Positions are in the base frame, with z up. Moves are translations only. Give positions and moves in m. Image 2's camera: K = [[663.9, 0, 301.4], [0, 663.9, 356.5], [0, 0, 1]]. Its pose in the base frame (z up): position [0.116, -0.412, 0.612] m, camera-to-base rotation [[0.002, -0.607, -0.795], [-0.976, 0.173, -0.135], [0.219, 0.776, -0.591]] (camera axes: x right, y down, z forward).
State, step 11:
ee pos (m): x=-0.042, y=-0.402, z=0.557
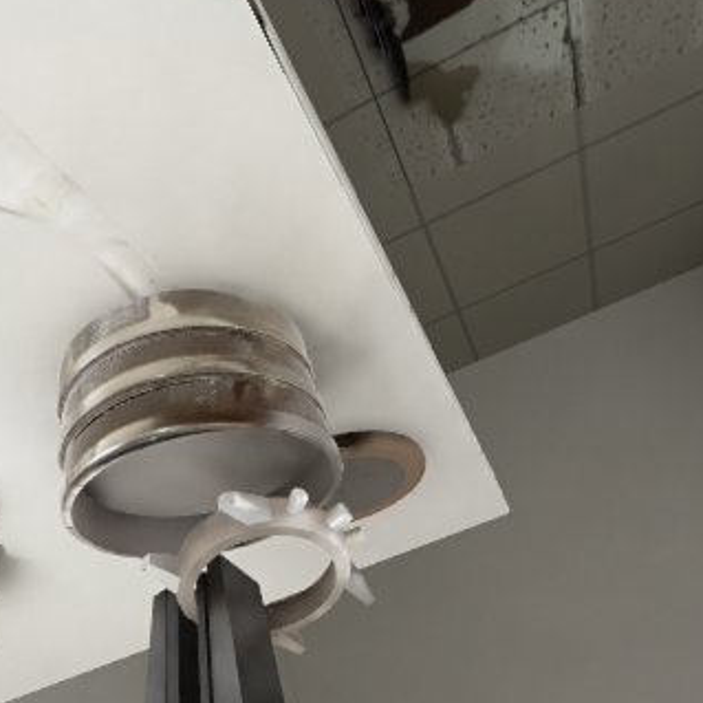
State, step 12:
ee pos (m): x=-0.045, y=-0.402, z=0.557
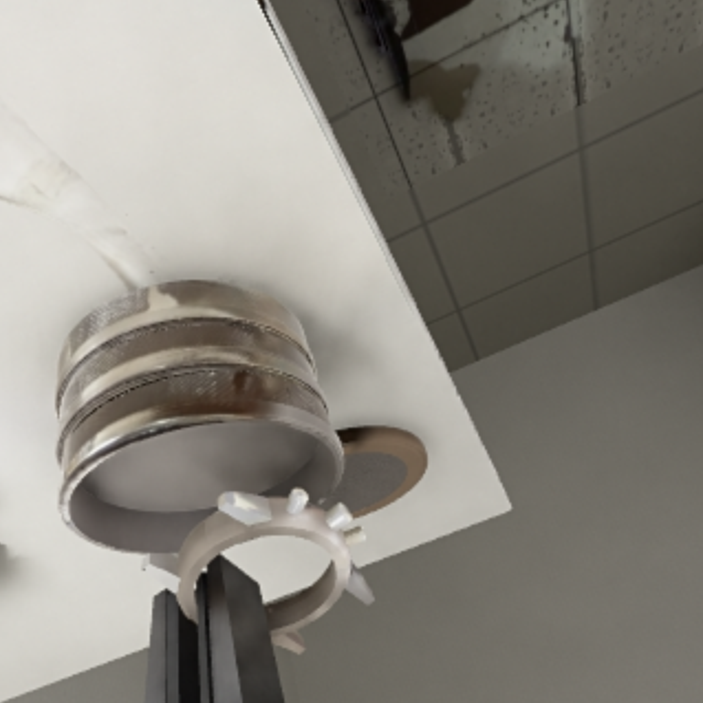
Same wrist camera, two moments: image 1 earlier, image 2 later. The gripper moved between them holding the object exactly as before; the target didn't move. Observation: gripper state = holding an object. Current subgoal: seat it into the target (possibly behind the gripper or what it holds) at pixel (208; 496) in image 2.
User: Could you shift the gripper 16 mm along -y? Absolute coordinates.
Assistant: x=-0.045, y=-0.418, z=0.557
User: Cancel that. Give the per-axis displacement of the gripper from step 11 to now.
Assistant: x=-0.003, y=0.000, z=0.000
